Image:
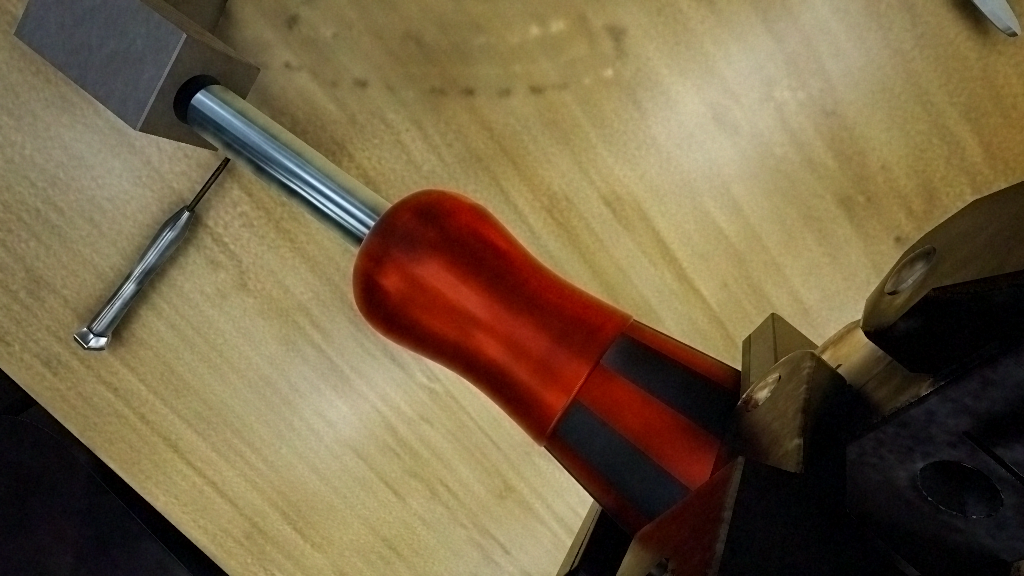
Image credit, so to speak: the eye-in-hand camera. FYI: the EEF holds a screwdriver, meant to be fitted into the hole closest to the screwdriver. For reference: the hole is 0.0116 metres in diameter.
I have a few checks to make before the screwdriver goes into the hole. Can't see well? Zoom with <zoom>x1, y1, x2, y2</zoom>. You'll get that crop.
<zoom>80, 0, 360, 280</zoom>
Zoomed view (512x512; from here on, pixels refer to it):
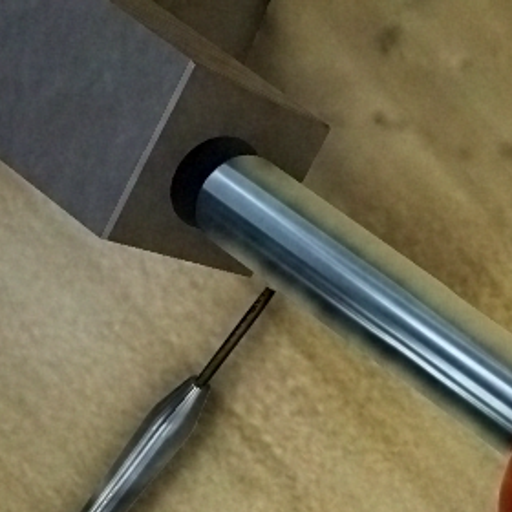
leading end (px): (237, 198)
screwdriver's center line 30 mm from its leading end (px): (435, 341)
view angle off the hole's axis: 47°
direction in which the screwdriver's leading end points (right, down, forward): [-0.80, -0.56, 0.23]
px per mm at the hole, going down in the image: 8.9
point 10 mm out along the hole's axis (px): (279, 229)
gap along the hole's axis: 5.3 mm
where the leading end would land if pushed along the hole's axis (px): (205, 174)
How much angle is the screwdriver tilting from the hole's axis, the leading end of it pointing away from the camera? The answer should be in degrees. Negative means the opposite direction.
1
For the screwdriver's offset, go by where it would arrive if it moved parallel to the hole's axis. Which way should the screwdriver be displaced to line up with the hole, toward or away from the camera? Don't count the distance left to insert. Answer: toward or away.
away
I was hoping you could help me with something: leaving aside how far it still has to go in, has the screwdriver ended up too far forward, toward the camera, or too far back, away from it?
forward
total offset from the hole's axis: 2.2 mm
